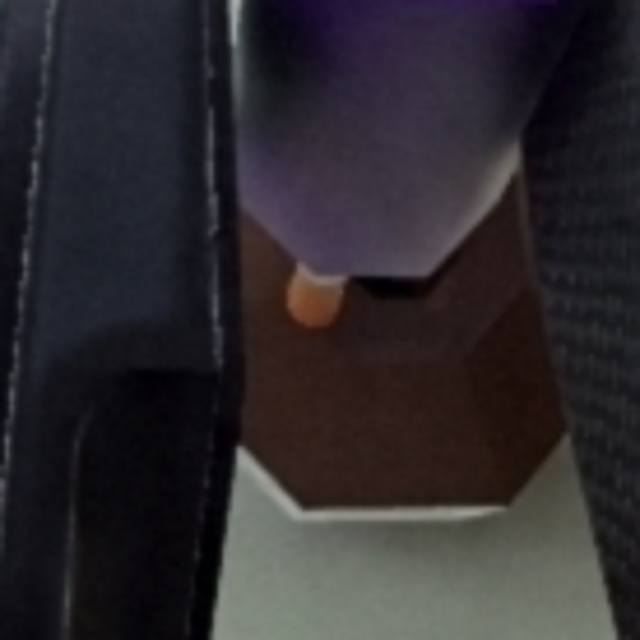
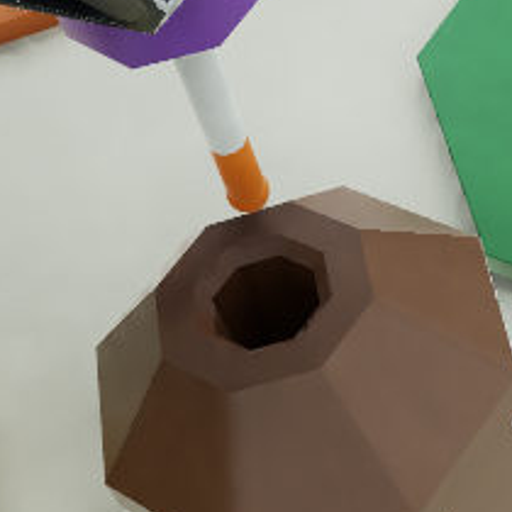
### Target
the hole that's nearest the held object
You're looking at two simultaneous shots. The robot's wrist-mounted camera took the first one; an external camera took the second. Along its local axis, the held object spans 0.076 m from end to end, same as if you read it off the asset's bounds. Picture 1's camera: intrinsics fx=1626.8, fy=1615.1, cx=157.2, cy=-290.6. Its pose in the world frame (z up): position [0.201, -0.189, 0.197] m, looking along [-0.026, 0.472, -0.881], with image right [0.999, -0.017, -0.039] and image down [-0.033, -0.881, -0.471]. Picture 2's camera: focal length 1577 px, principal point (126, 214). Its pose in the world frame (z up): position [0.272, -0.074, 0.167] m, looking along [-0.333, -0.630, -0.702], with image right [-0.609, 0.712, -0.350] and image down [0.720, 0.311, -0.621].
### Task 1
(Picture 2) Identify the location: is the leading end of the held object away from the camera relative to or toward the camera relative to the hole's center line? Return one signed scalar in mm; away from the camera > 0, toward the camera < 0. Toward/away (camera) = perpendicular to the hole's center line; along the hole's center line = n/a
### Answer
9.9
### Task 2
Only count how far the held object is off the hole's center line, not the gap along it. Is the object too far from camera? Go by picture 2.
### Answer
Yes
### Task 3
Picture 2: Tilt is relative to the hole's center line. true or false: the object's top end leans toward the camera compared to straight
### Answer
true
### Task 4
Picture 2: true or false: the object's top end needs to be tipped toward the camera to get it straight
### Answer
false
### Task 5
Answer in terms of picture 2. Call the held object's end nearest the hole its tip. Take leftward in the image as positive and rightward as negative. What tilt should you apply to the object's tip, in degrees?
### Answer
-2°
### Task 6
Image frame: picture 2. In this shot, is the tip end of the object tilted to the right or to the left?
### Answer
It's tilted to the left.
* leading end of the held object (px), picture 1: (311, 305)
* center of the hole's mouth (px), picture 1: (397, 230)
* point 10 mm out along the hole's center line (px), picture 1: (407, 208)
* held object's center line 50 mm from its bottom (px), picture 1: (387, 59)
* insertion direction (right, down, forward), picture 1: [0.04, 0.47, 0.88]
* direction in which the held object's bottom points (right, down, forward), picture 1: [-0.02, 0.60, 0.80]
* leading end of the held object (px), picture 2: (252, 202)
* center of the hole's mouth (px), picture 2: (260, 293)
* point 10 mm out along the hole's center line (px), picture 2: (230, 232)
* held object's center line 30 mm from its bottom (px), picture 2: (181, 23)
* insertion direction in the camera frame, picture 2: [0.35, 0.62, 0.70]
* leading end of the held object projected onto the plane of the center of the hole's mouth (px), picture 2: (258, 215)
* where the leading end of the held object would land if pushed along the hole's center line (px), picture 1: (310, 309)
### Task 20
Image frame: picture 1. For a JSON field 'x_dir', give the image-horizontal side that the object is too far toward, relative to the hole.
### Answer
left
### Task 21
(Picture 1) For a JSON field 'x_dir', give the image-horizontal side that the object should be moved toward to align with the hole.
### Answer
right
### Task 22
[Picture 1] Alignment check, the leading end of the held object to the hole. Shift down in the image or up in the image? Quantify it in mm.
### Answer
up, 6.6 mm
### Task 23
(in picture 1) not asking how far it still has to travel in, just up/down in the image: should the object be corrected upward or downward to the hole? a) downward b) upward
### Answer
b
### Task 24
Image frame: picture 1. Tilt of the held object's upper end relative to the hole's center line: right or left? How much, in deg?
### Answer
right, 3 degrees
